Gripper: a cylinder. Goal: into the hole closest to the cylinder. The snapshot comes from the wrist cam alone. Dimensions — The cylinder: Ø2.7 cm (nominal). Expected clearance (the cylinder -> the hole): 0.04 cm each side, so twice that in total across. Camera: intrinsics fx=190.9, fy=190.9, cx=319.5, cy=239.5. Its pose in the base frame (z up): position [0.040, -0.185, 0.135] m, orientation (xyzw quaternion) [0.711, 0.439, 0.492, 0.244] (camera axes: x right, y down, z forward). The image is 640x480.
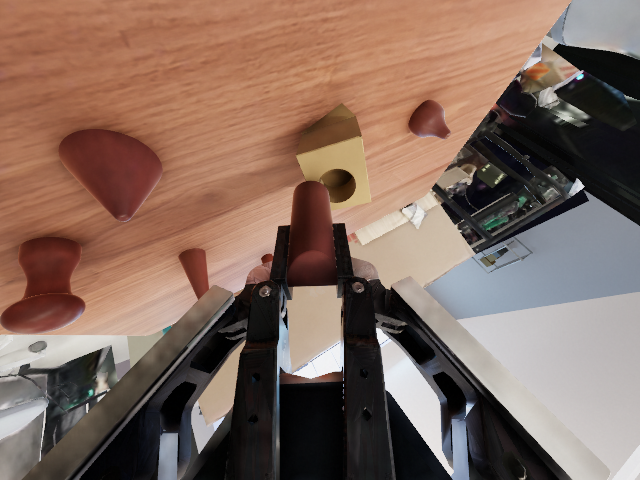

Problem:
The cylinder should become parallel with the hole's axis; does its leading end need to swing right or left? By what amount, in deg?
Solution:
right, 5°
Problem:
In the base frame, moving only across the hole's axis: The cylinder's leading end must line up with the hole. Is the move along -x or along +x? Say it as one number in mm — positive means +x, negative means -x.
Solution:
-4.6
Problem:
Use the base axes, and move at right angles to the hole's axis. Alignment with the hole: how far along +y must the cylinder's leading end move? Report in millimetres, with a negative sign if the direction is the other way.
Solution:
17.8
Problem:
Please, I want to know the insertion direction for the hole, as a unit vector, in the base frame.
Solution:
[0.36, 0.45, -0.82]
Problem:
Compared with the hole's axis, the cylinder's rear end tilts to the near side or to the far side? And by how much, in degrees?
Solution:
0°
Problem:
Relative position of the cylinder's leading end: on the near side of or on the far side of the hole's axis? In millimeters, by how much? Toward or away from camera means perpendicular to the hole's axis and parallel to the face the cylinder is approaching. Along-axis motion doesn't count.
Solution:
far side, 7.9 mm
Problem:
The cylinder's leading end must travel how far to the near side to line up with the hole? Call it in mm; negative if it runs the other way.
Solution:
7.9
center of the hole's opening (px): [336, 187]
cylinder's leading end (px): [311, 196]
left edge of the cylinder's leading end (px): [293, 196]
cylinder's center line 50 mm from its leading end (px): [312, 247]
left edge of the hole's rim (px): [317, 186]
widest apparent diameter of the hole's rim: 39 px
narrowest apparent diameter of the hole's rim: 34 px
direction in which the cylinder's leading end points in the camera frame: [-0.04, -0.73, 0.68]
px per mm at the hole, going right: 1.4
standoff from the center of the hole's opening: 2.1 mm
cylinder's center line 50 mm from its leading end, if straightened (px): [304, 246]
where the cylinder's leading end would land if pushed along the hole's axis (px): [311, 195]
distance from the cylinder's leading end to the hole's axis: 20.0 mm
